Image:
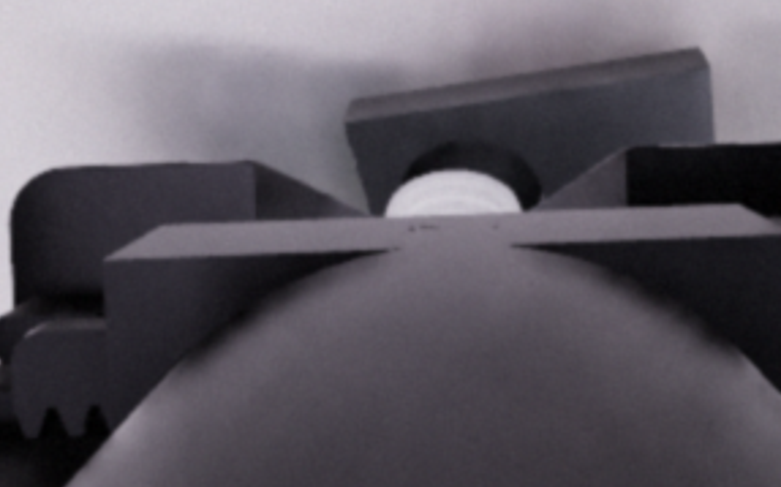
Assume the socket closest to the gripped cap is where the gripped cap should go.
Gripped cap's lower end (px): (453,215)
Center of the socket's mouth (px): (471,203)
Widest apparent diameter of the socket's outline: 144 px
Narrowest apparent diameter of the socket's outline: 121 px
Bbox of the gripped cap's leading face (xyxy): [386, 168, 521, 256]
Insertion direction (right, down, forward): [0.05, -0.41, 0.91]
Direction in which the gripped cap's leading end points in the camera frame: [-0.04, -0.63, 0.77]
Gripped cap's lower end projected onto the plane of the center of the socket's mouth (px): (455,203)

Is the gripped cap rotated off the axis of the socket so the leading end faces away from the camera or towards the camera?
Towards

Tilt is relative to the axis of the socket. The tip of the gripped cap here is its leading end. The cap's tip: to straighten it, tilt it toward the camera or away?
Away, by 14°.

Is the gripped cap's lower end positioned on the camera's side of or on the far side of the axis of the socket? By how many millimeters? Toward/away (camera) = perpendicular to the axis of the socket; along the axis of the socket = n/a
Far side, 0.5 mm

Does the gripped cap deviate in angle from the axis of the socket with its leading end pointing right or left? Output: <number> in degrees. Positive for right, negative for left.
-6

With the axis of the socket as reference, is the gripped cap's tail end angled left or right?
Right
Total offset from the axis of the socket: 3.6 mm
